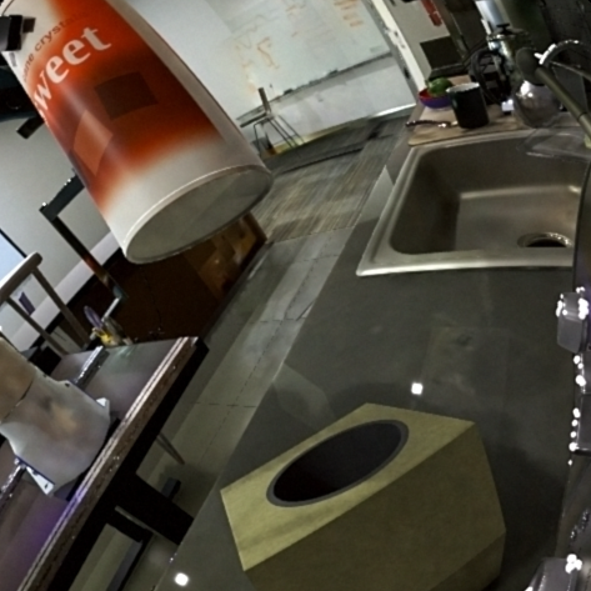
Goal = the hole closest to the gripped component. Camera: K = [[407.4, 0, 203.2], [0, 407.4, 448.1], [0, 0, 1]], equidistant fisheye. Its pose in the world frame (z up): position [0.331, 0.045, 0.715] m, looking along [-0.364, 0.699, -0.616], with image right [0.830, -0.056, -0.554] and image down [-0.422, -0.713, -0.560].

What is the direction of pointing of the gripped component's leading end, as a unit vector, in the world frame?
[-0.02, -0.50, -0.86]
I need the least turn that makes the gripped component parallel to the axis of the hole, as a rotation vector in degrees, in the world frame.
[-1, -1, 1]
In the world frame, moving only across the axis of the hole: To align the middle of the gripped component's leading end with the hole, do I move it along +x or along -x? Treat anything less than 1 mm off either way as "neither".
-x
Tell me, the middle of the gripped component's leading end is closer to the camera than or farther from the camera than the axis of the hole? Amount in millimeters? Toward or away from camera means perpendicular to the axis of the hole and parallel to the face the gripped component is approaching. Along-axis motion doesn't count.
28.0 mm closer
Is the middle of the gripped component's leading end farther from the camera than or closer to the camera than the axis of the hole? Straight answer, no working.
Closer
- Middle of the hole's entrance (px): (335, 459)
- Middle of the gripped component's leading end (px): (201, 219)
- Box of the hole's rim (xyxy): [273, 423, 401, 502]
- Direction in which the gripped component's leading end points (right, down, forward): [0.49, 0.85, 0.19]
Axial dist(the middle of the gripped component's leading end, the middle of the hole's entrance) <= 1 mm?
No
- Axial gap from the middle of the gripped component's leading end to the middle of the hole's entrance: 137.5 mm
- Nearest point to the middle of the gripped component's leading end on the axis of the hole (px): (208, 234)
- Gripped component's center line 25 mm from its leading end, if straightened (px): (174, 179)
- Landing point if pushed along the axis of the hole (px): (346, 476)
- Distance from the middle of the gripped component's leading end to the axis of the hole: 28.0 mm
